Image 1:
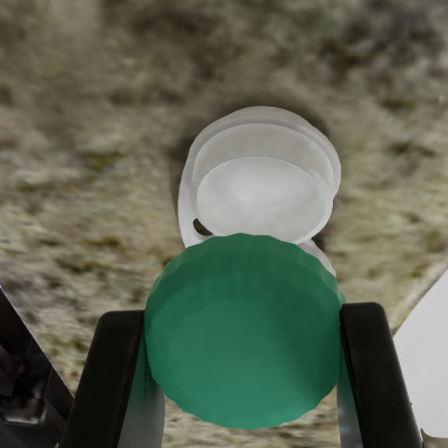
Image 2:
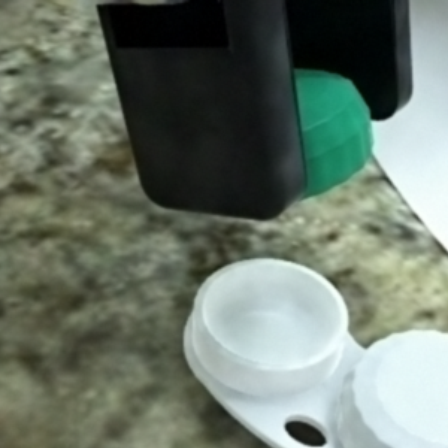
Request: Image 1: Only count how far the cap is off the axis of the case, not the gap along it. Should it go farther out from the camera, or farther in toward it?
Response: Farther out from the camera, 4 mm.
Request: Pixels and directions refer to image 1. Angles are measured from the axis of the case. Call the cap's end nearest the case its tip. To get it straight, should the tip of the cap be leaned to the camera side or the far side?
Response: Lean it 22° to the camera side.
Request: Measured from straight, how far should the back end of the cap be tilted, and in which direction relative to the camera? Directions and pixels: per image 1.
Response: 22°, away from the camera
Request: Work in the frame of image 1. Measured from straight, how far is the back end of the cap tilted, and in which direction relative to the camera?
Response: 22°, toward the camera
